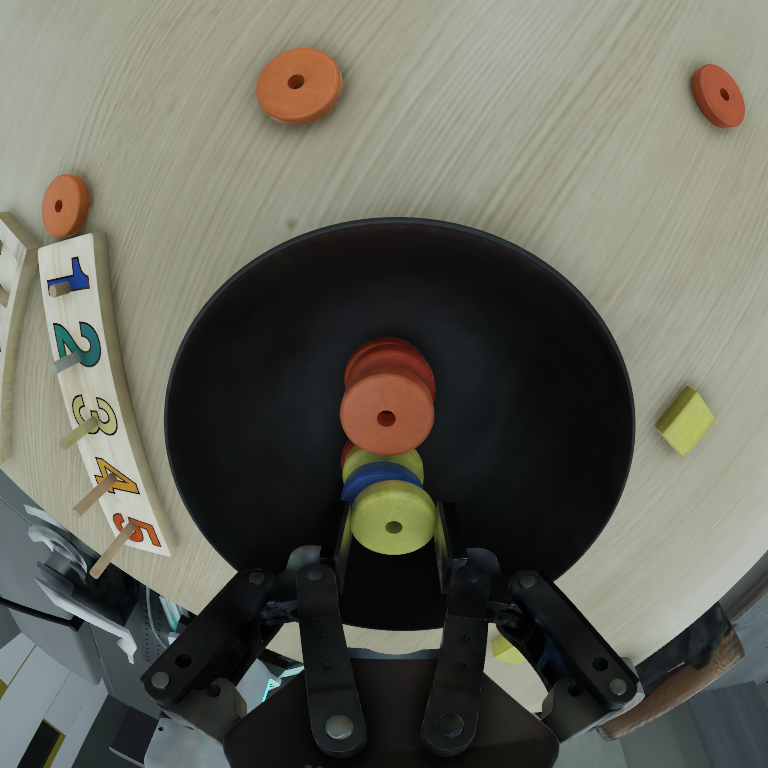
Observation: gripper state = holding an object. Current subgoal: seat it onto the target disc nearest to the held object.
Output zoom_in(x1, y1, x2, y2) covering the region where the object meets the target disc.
zoom_in(310, 400, 510, 600)
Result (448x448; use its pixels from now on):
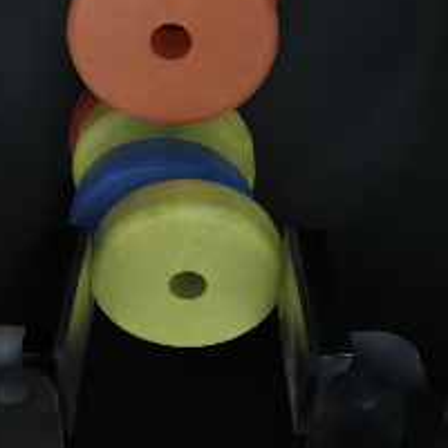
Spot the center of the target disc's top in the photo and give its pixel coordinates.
[161, 239]
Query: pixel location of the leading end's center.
[187, 250]
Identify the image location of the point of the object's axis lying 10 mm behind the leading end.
[186, 284]
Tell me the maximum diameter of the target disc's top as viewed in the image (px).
187
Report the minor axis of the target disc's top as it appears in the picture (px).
142
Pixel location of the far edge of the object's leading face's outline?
[181, 316]
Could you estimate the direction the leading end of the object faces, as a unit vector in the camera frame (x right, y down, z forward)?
[0.03, -0.35, 0.94]
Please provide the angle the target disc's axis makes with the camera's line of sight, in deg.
39.7
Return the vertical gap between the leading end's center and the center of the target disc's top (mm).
1.3
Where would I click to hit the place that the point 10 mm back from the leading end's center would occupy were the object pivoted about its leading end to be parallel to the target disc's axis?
[185, 284]
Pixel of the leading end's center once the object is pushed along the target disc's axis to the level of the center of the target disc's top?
[187, 246]
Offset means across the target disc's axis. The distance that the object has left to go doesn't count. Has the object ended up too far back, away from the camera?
Yes
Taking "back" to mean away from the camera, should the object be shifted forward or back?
forward
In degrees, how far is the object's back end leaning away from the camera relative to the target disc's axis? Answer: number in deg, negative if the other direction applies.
-0.8
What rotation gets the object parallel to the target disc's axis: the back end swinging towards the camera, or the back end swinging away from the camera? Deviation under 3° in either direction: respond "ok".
ok
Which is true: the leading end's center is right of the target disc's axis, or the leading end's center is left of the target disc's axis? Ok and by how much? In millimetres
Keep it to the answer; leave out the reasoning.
5.2 mm right
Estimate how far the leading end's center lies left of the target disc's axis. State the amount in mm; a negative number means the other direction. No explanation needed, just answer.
-5.2
